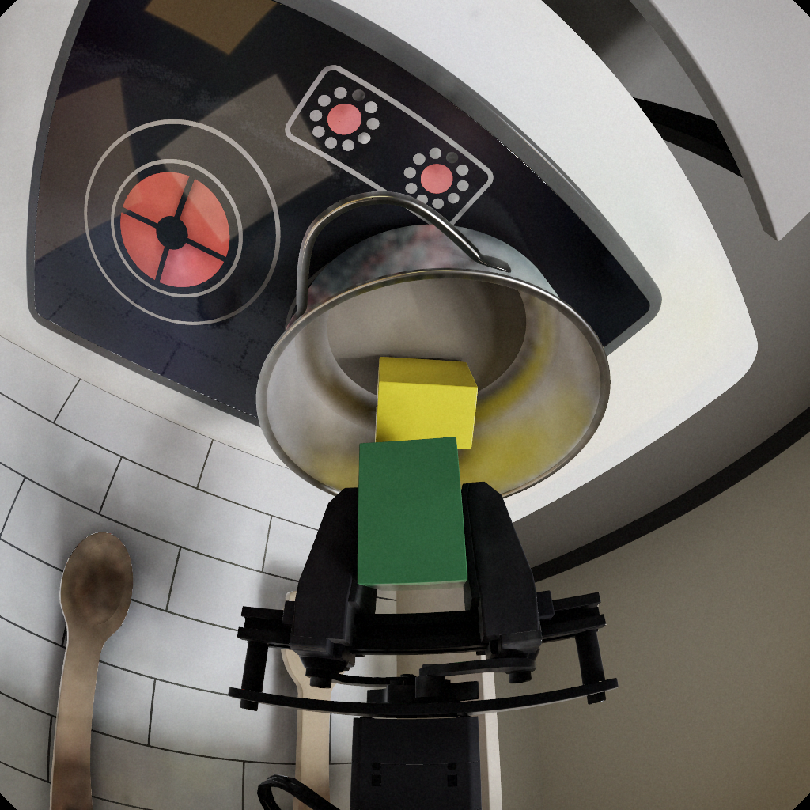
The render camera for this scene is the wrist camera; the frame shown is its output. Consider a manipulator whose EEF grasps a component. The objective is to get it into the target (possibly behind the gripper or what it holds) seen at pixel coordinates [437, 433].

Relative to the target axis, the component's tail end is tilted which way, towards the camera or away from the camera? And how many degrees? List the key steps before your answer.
If it were straight, the component would be seen about 57° from end-on
It's seen about 69° from end-on
Its tail end leans 69 - 57 = 12° away from the camera, so its leading end points towards the camera
Final answer: 12 degrees away

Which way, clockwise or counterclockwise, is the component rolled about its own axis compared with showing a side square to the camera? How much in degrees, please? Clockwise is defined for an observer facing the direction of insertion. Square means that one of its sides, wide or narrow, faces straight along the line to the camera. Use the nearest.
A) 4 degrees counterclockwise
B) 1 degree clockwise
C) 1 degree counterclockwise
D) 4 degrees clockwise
A

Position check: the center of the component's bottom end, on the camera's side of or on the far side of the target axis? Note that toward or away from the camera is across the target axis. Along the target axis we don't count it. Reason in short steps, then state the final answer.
Leading end at x=413, y=465, target at x=437, y=433
Gap along the axis ≈ 13.7 mm
Pushed straight in, it lands at x=412, y=430
Its miss has a component of 4.0 px towards the camera
Scale that way ≈ 1.84 px/mm
Offset = 4.0 / 1.84 = 2.2 mm
Final answer: Camera's side

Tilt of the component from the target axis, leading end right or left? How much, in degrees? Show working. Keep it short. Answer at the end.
Leading end at x=413, y=465
30 mm back along its center line: x=417, y=561
If it were straight, that would be at x=417, y=556
The difference has a component of 1.0 px left
At about 3.6 px/mm, that's 1.0 / 3.6 = 0.3 mm
Its tail end leans asin(0.3 / 30) = 1° that way, so its leading end points right
Final answer: 1 degree right

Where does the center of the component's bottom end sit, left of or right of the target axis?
Left

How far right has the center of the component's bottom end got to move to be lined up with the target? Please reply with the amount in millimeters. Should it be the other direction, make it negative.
8.2
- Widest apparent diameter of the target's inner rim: 340 px
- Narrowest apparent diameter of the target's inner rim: 229 px
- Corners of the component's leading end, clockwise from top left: x=359, y=443, x=456, y=436, x=455, y=481, x=382, y=486
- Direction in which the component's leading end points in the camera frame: [-0.03, -0.86, 0.50]
